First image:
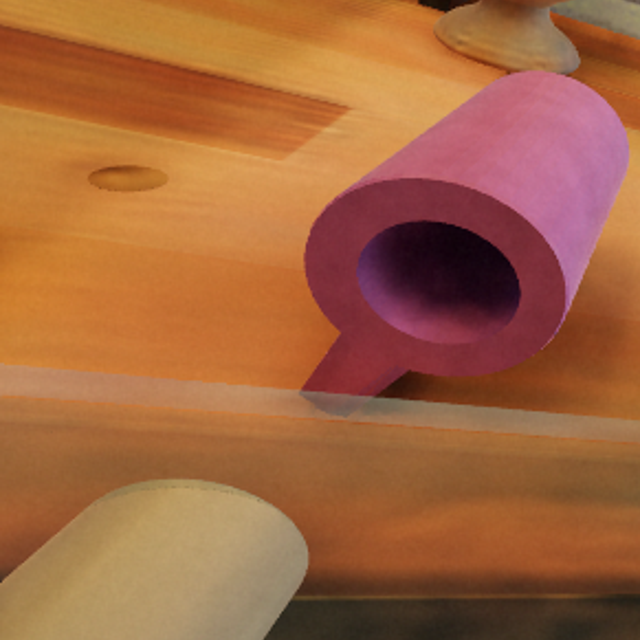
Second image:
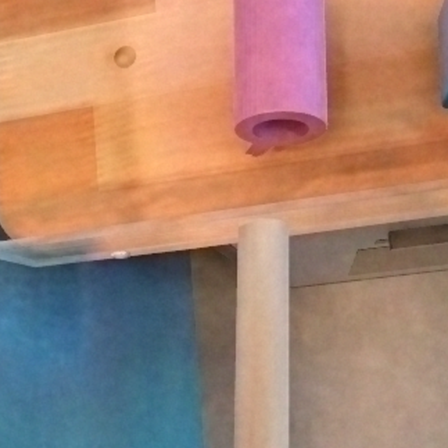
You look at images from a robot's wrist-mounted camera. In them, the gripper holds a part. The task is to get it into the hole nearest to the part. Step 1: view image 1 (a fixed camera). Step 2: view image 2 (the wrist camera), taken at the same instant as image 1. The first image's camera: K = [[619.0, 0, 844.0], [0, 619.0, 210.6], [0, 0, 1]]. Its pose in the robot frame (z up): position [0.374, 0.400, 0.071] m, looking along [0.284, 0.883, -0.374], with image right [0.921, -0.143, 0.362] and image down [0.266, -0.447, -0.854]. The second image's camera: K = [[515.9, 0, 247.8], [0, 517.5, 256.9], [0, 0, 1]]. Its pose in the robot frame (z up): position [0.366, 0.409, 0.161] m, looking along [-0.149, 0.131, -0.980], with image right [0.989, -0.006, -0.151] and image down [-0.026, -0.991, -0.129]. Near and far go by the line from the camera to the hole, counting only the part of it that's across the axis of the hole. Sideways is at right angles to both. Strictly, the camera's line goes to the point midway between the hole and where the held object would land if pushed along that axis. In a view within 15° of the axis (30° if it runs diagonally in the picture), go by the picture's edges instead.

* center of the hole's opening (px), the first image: (441, 285)
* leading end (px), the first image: (201, 547)
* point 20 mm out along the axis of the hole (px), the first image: (334, 422)
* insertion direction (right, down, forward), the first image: [-0.14, -0.45, 0.88]
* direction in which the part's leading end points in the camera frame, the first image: [-0.15, -0.39, 0.91]
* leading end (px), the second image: (263, 223)
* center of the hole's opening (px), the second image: (280, 130)
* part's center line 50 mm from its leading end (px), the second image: (260, 398)
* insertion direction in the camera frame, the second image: [-0.01, -0.99, 0.13]
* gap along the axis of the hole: 24.4 mm
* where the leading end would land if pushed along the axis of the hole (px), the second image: (262, 144)
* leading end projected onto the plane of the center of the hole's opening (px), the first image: (368, 347)
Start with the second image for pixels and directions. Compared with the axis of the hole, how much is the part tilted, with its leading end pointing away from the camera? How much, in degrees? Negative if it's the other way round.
3.1
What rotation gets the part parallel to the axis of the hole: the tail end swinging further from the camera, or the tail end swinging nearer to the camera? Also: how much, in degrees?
further, 3.1°
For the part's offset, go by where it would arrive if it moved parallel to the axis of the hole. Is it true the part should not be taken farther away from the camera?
Yes
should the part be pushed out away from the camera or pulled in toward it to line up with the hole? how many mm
pulled in toward the camera, 11.0 mm
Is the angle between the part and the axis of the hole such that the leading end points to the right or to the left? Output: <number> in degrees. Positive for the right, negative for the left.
1.3
